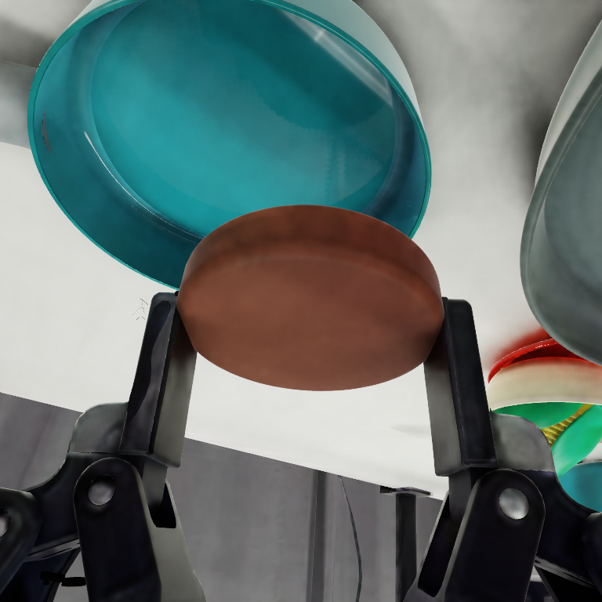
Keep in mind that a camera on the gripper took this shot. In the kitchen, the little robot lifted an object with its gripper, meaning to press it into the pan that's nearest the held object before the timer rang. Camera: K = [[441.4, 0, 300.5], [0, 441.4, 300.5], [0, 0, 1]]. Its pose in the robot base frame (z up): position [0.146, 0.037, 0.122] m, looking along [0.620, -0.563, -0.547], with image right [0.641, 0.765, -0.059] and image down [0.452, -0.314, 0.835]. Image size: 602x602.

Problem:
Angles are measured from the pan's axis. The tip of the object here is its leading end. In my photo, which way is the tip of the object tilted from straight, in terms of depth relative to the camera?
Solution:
Away from the camera

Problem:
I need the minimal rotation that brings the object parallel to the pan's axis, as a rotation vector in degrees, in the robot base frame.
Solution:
[1, 1, 0]

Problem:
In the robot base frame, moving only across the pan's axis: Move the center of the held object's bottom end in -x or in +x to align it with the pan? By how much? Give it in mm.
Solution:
-x, 16 mm

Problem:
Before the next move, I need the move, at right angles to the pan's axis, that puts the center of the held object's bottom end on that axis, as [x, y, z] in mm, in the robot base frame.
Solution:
[-16.1, -18.6, 0.0]
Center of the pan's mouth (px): [235, 202]
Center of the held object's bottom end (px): [312, 294]
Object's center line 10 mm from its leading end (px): [310, 327]
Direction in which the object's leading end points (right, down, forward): [0.06, -0.82, 0.58]
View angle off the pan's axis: 45.6°
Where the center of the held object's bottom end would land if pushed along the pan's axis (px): [317, 207]
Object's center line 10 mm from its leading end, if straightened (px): [310, 327]
